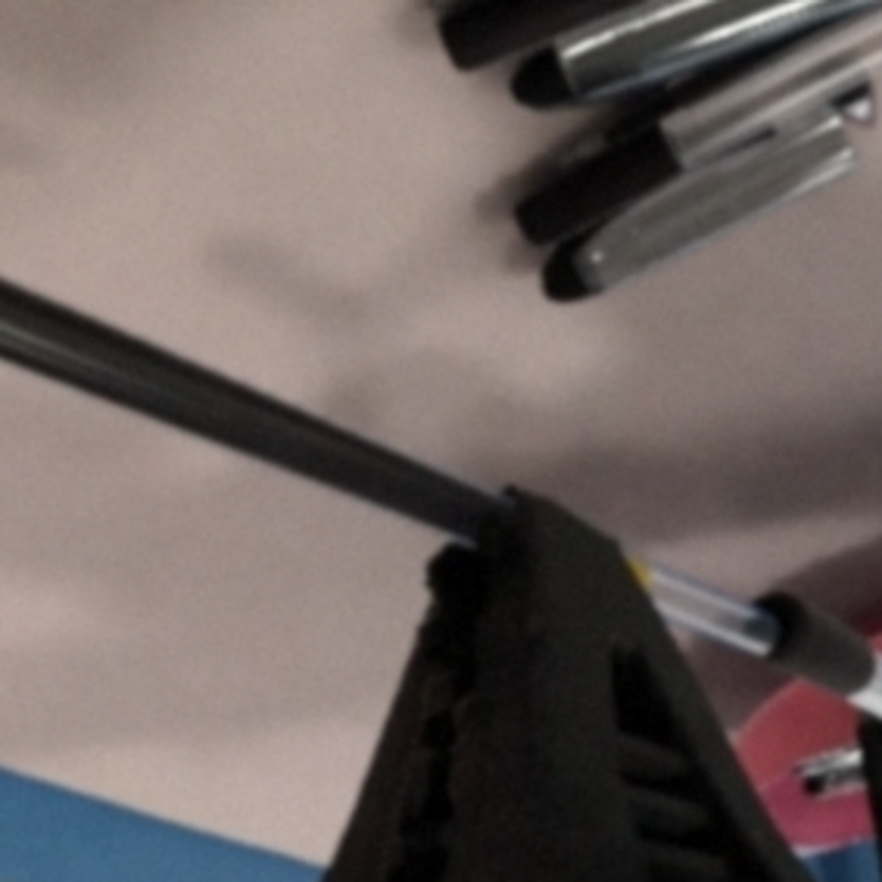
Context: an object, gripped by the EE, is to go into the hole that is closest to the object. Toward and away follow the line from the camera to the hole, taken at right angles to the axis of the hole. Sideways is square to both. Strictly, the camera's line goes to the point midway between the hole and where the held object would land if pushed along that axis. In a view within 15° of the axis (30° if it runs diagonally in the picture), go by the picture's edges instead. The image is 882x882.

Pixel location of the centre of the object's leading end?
[759, 633]

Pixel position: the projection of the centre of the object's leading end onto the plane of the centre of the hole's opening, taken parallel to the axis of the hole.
[764, 635]

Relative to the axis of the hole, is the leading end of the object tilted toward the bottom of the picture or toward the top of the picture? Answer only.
Up

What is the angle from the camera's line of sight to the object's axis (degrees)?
28.5°

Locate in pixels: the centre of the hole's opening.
[770, 622]

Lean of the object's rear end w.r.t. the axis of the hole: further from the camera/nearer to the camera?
Nearer

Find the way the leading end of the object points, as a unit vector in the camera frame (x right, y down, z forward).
[0.59, 0.25, 0.77]
